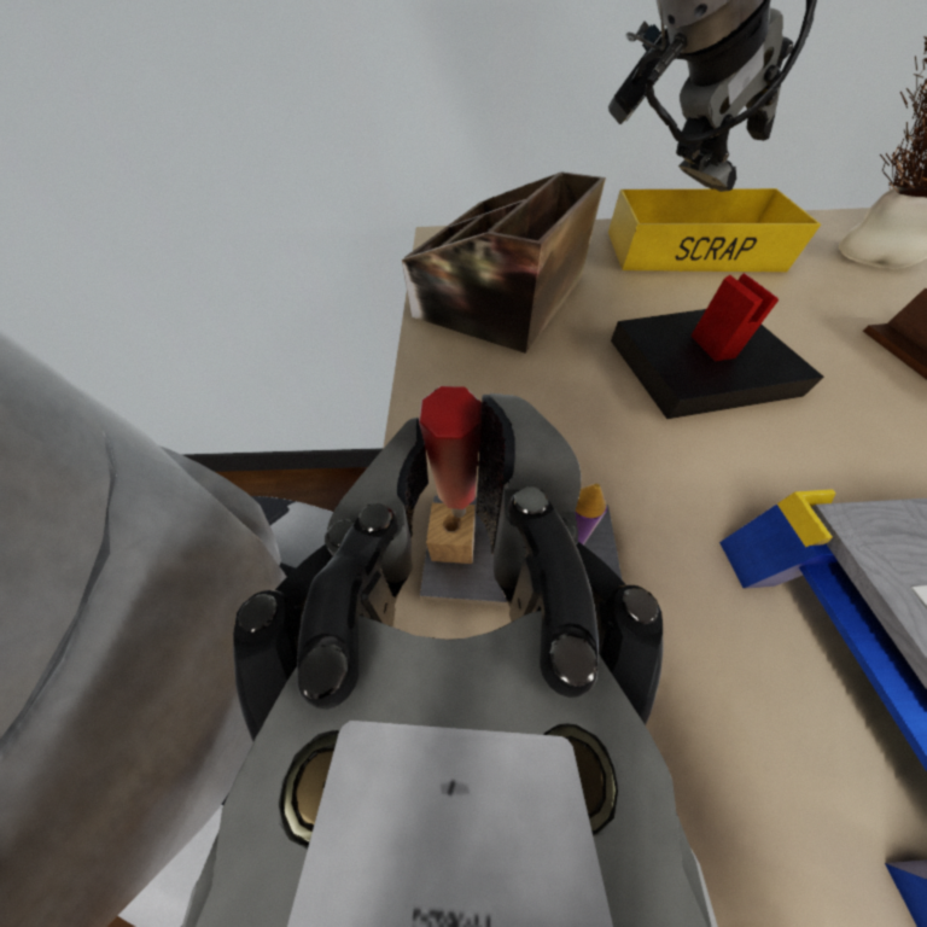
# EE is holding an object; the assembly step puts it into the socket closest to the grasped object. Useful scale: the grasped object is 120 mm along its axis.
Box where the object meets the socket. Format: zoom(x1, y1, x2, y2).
zoom(380, 440, 510, 570)
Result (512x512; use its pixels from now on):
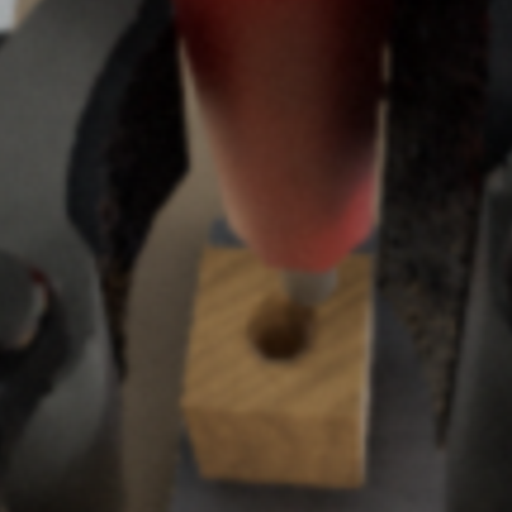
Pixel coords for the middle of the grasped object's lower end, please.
(308, 280)
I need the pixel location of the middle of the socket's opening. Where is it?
(279, 327)
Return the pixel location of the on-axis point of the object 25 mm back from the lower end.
(304, 235)
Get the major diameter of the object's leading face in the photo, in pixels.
54
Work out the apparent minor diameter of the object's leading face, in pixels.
53
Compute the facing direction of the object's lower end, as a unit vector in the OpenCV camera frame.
[0.01, 0.37, 0.93]
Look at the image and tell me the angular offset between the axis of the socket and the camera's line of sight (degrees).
26
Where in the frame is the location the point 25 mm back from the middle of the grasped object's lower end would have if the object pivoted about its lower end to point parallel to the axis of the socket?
(301, 197)
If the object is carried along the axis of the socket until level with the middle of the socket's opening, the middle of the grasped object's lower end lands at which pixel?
(313, 341)
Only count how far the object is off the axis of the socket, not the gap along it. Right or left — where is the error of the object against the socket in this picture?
Right
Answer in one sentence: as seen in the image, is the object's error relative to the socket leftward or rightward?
Its error is rightward.
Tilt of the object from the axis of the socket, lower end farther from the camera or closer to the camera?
Farther
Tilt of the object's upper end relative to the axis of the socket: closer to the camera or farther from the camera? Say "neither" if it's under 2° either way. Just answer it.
Closer
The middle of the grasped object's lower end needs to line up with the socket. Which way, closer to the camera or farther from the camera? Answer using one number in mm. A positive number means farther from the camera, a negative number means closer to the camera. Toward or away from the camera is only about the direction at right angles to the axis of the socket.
3.2
